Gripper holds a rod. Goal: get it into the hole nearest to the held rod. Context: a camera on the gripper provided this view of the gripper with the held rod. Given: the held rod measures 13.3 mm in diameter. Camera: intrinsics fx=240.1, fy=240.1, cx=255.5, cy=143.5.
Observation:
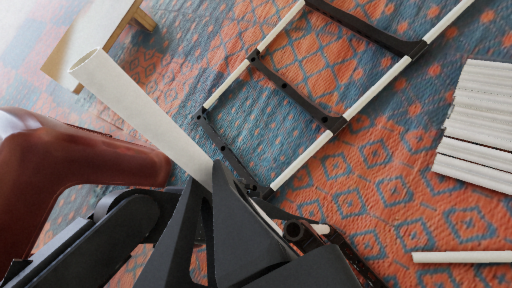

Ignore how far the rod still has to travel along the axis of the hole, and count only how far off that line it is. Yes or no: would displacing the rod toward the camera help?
Yes

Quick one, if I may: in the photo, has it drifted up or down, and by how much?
Down, 3.8 mm

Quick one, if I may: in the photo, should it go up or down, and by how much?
Up, 3.8 mm

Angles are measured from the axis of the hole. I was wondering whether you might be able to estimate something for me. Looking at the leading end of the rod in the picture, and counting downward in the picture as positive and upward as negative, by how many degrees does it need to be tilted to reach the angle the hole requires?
-19°

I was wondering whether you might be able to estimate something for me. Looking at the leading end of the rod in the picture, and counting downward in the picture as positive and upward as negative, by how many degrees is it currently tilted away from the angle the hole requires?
+19°
